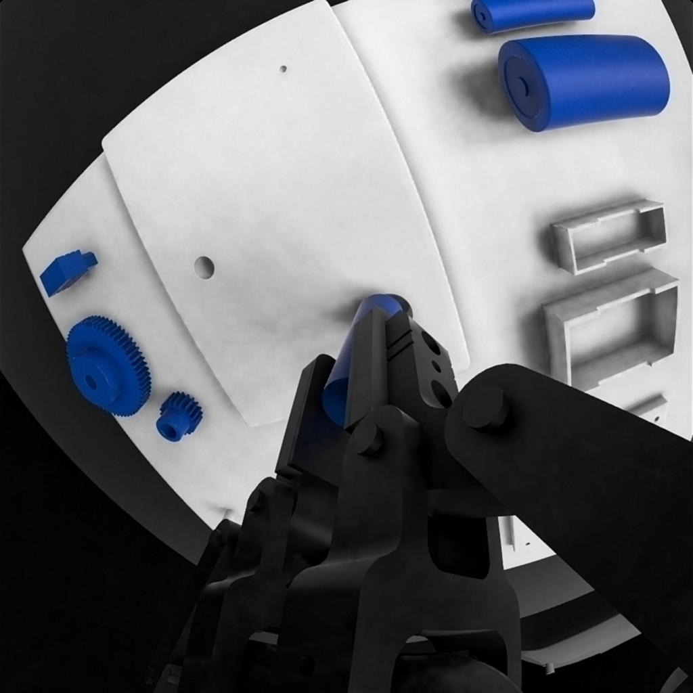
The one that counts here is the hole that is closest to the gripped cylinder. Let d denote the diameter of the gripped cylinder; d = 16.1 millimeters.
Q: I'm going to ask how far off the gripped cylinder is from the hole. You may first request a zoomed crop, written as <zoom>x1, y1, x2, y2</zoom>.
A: <zoom>340, 230, 460, 350</zoom>
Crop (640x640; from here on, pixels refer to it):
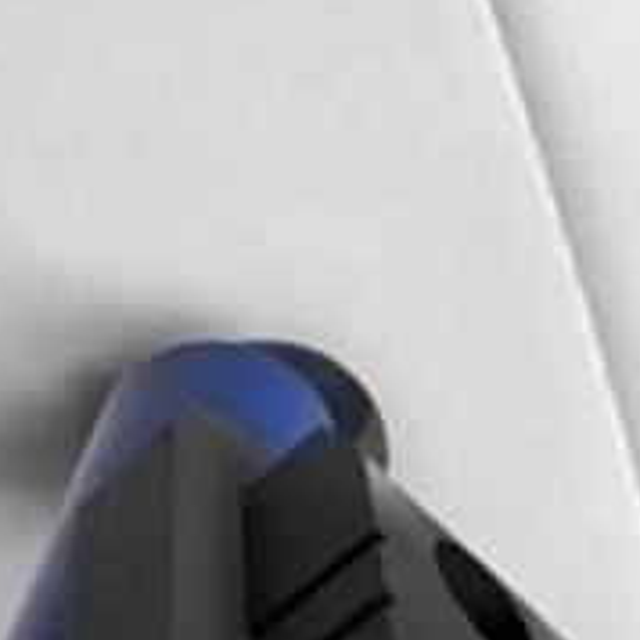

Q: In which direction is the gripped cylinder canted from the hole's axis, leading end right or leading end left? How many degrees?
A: right, 6 degrees

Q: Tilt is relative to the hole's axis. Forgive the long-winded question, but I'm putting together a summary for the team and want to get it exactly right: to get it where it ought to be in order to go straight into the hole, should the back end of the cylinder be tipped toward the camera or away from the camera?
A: Toward

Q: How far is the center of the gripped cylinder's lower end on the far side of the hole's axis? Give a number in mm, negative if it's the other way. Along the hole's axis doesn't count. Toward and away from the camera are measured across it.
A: -1.9

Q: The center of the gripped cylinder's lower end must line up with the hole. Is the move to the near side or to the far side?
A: far side

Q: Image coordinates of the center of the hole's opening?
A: x=263, y=460

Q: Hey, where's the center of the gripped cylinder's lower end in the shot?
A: x=217, y=452

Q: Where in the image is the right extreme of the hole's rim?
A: x=387, y=460

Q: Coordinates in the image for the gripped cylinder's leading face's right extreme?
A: x=339, y=458

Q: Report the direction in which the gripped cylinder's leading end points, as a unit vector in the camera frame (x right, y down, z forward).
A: [0.21, -0.51, 0.84]

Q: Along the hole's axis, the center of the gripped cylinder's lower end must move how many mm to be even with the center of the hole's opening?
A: 3.4 mm

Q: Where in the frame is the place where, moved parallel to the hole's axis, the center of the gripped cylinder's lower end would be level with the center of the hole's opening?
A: x=218, y=433
